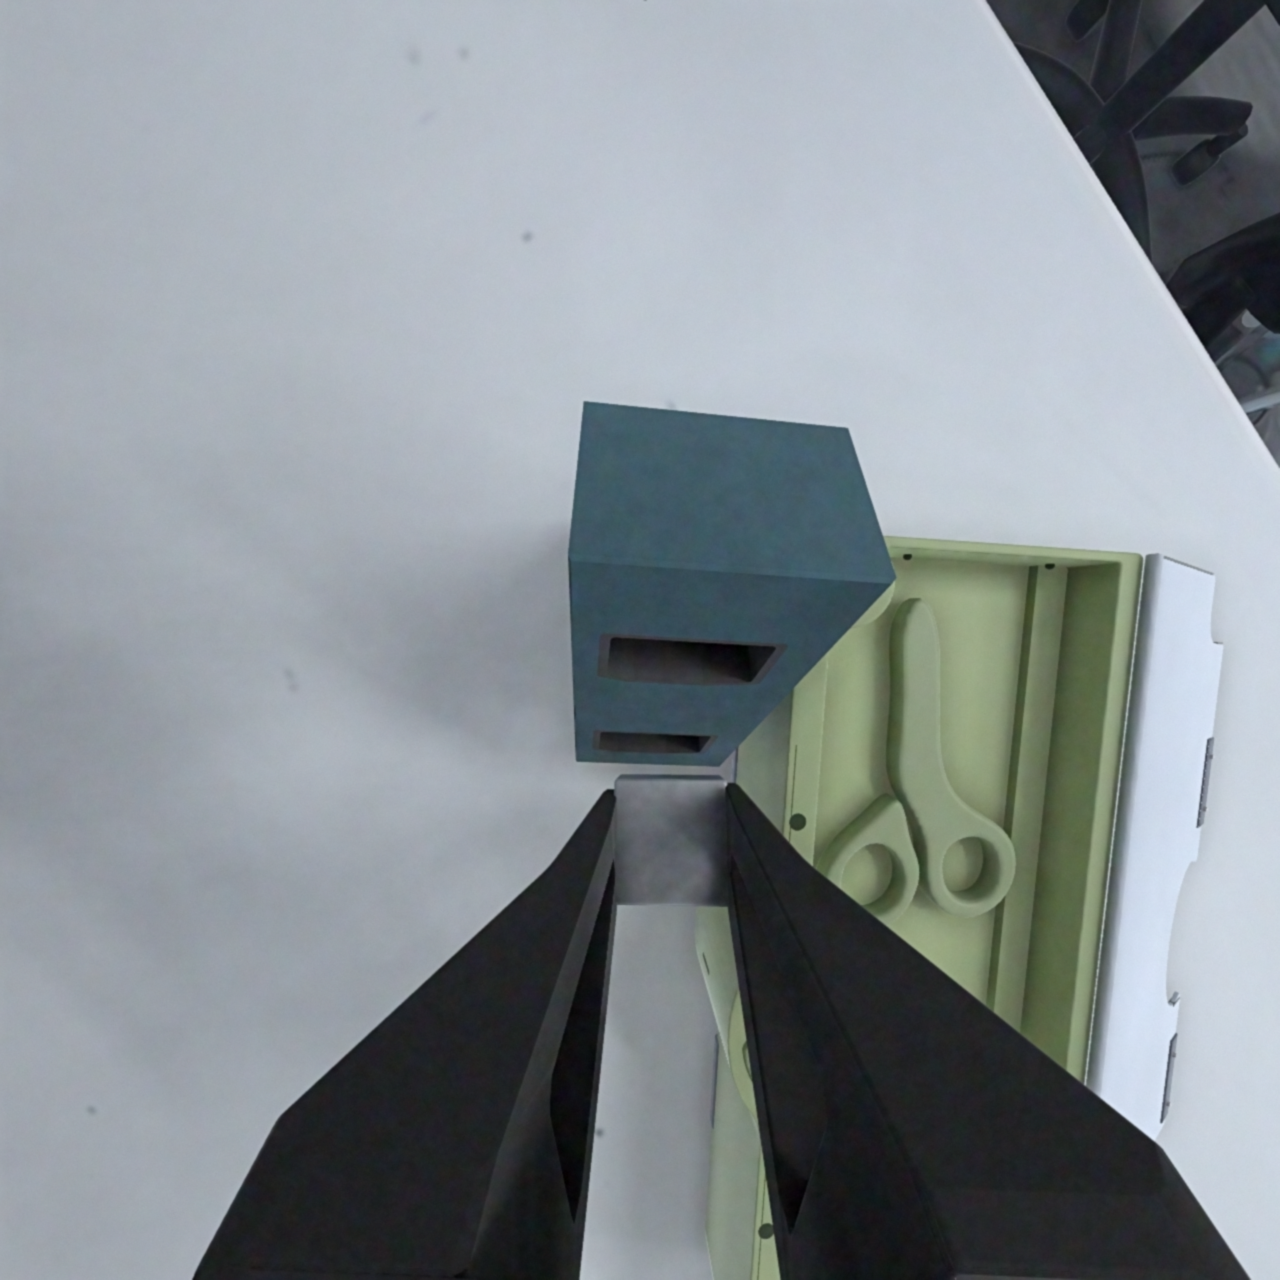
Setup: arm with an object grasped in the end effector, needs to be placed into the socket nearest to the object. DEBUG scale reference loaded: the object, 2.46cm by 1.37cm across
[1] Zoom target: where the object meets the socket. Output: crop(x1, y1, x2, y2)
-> crop(520, 710, 770, 960)
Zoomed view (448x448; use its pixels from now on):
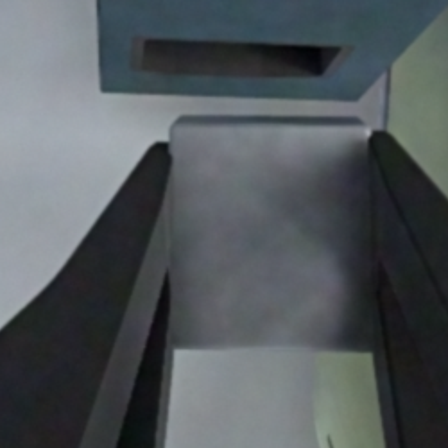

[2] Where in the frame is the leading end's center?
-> [269, 119]

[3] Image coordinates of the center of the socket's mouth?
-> [237, 60]

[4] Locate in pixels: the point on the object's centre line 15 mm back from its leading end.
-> [270, 243]

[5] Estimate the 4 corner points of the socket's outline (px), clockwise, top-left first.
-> [144, 38], [343, 46], [319, 79], [140, 72]

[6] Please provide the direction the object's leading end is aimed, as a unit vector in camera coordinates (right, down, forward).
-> [0.00, -0.98, 0.18]

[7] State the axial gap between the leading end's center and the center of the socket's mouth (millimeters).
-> 8 mm

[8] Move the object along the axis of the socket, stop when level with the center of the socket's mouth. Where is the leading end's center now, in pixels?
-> [267, 58]

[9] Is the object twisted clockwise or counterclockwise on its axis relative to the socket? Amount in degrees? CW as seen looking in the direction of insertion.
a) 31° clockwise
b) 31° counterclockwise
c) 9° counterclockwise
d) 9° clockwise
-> c

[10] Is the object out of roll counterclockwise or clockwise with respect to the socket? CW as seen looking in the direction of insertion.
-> Counterclockwise

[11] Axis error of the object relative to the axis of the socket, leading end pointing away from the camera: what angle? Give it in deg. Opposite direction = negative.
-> -19

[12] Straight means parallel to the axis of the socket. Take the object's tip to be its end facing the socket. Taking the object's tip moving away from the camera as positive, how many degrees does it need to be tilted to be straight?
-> 19°

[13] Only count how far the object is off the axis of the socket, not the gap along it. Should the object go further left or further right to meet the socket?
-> left
